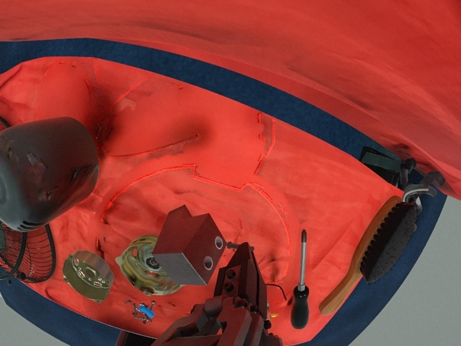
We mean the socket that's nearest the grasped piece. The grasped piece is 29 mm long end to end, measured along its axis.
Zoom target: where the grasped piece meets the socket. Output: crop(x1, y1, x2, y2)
crop(190, 190, 290, 290)
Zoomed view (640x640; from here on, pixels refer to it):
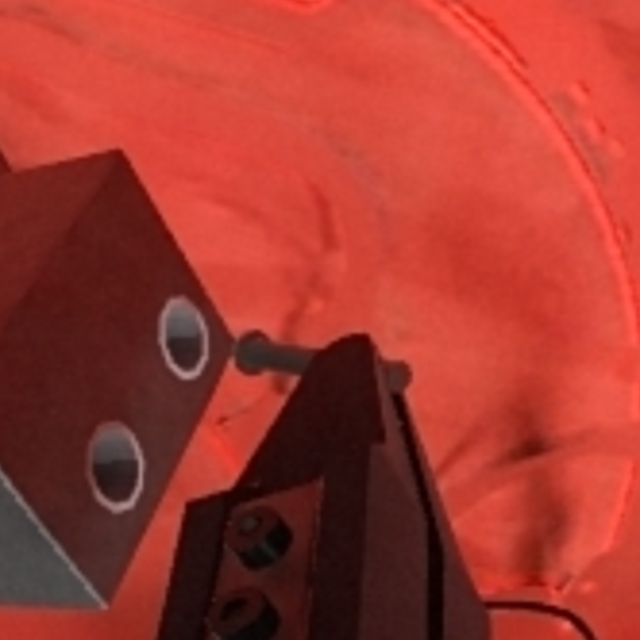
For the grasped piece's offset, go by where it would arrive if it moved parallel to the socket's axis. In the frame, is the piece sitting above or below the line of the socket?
Below
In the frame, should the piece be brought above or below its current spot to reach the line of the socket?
Above
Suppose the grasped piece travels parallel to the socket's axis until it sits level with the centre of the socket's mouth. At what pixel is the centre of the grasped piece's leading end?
(187, 358)
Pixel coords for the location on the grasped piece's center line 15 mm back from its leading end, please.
(320, 364)
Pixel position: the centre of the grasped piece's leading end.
(243, 351)
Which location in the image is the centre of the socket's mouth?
(184, 337)
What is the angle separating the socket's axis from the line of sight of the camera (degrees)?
56
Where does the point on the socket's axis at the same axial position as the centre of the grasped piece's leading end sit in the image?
(240, 329)
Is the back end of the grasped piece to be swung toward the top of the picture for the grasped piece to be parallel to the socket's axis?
yes
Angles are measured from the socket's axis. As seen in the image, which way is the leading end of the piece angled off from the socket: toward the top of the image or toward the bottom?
top
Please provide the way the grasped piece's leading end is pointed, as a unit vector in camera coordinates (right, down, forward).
[-0.64, 0.15, 0.75]
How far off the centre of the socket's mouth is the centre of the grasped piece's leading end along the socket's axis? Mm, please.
9 mm
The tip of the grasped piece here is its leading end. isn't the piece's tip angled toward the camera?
no
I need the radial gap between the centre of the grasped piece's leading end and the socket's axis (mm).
3
